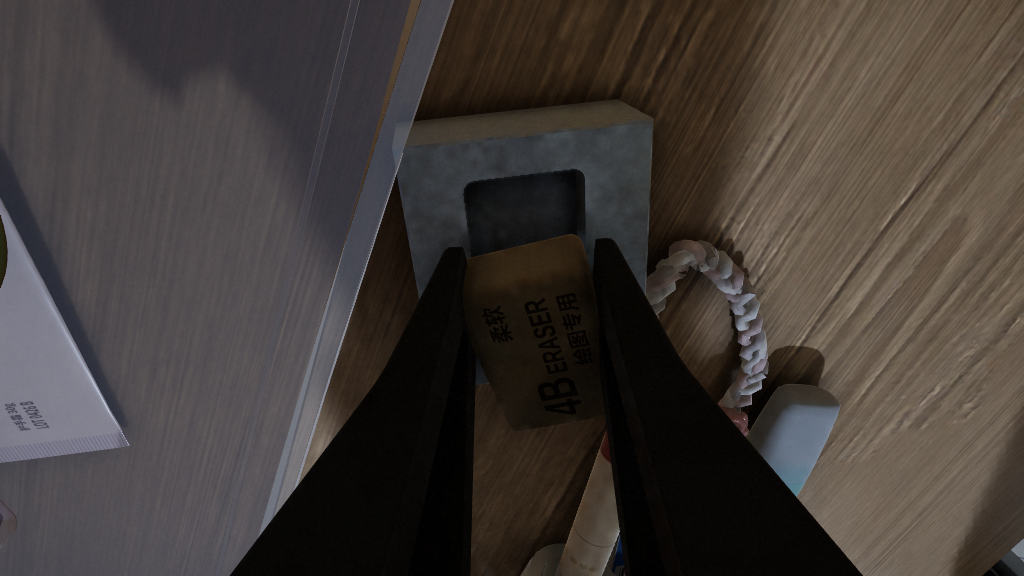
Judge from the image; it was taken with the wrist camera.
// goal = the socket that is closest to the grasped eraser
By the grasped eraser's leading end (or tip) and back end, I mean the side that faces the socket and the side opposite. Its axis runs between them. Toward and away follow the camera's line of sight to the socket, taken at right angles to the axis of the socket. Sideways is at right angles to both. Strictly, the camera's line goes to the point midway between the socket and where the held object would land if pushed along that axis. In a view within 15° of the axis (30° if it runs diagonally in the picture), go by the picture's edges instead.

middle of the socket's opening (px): (529, 261)
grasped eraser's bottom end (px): (542, 317)
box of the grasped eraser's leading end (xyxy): [456, 228, 615, 389]
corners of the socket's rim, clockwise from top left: (461, 182), (584, 167), (587, 327), (481, 343)
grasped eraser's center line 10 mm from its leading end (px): (543, 349)
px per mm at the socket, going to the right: 4.4
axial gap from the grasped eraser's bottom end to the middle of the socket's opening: 12.0 mm
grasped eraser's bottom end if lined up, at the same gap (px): (540, 285)
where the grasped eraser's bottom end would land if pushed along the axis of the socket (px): (532, 291)
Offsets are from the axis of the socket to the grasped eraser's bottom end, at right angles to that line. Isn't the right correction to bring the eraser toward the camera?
Yes
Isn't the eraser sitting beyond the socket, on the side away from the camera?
Yes
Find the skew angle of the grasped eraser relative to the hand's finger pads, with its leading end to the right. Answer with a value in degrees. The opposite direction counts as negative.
0.1
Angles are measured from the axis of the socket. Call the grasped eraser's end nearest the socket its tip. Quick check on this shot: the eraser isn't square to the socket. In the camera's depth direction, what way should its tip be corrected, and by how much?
Away from the camera, 4.6°
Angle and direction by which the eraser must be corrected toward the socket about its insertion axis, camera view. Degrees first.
12.6° clockwise
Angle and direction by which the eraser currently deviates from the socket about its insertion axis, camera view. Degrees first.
12.6° counterclockwise
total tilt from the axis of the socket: 13.0°
